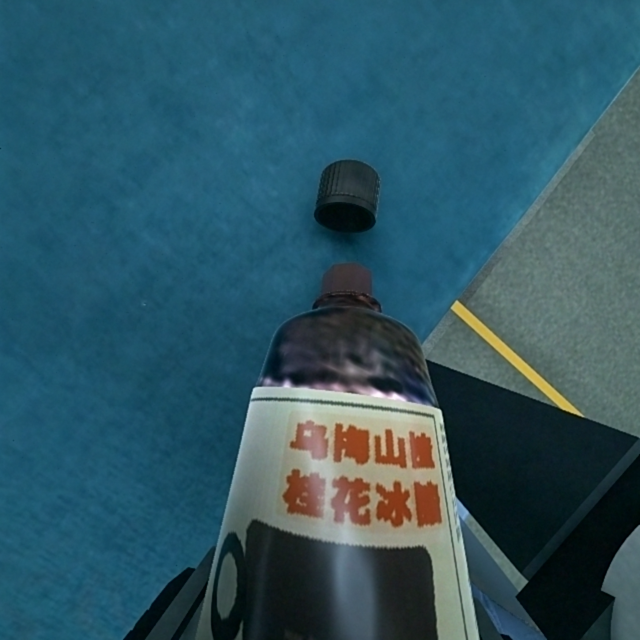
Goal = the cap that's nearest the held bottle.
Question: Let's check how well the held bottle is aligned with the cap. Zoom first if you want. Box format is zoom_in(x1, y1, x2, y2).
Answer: zoom_in(190, 150, 530, 490)
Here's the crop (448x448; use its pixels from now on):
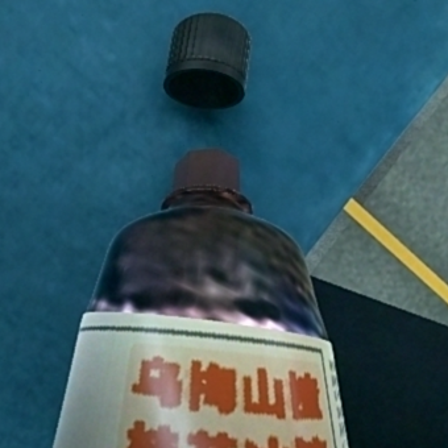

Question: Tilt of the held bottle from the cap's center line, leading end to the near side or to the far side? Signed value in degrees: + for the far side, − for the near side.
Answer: +26.8

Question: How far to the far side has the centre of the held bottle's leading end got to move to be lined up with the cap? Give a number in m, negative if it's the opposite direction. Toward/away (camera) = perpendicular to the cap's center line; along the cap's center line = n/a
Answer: -0.0011

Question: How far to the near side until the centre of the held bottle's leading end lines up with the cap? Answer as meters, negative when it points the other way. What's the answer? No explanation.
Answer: +0.0011

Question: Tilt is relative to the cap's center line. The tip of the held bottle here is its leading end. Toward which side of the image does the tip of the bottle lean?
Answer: Left
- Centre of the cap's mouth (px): (203, 91)
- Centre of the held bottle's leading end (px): (207, 170)
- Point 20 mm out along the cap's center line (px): (195, 144)
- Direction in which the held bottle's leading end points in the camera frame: [0.09, -0.88, 0.46]
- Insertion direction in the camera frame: [0.15, -0.99, 0.00]
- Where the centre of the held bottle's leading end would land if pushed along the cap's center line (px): (219, 95)
